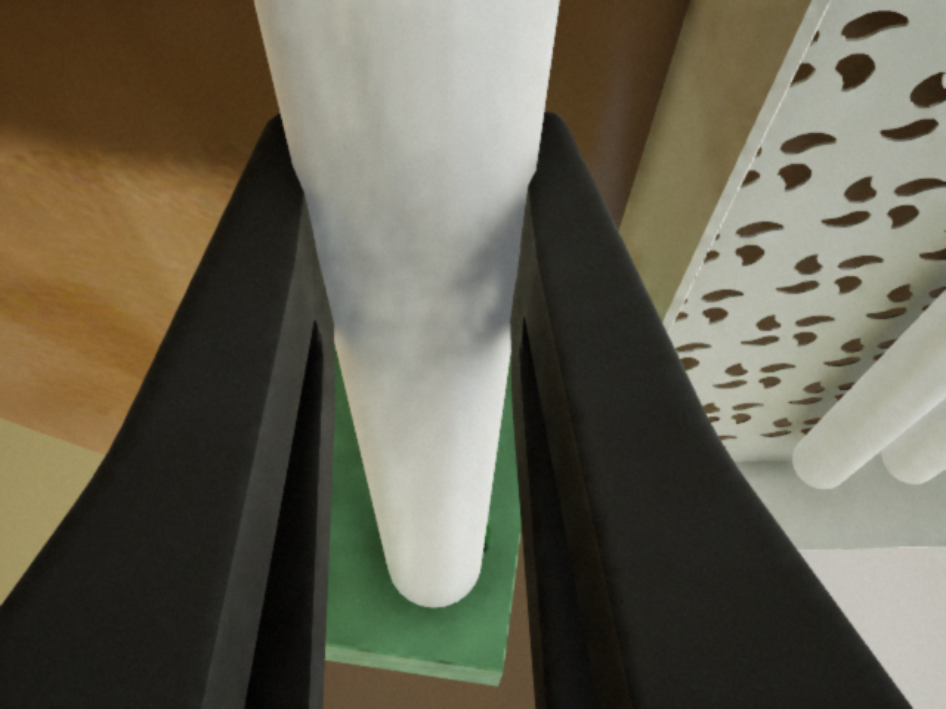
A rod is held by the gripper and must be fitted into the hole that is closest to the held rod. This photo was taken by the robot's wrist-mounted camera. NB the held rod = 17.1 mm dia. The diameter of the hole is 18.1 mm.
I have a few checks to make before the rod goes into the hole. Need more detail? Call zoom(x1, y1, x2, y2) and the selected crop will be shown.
zoom(220, 400, 510, 690)
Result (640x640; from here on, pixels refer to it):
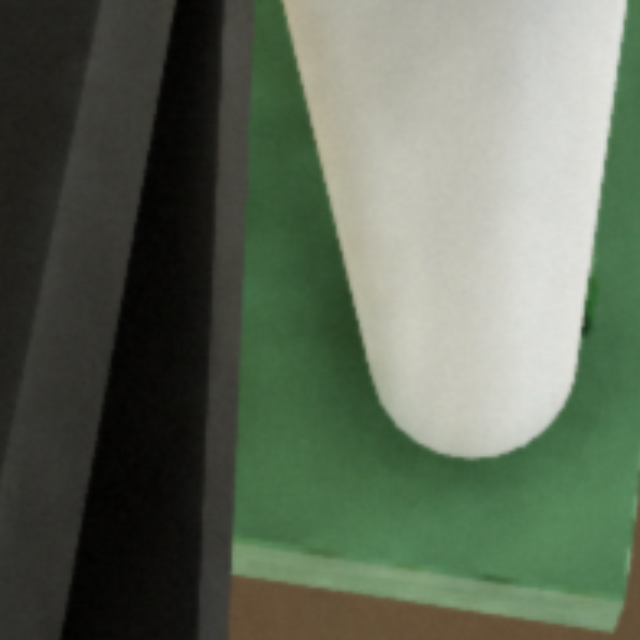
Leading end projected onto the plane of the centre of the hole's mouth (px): (474, 363)
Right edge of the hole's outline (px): (598, 284)
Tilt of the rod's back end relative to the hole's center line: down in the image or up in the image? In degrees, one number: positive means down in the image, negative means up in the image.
-1
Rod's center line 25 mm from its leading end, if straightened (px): (466, 282)
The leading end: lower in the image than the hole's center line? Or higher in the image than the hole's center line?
Lower
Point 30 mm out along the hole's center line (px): (486, 188)
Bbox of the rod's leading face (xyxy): [369, 252, 577, 458]
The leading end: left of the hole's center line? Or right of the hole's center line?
Left
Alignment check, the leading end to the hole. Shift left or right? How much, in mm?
1 mm right
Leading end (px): (473, 353)
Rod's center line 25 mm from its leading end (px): (470, 276)
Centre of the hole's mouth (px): (492, 284)
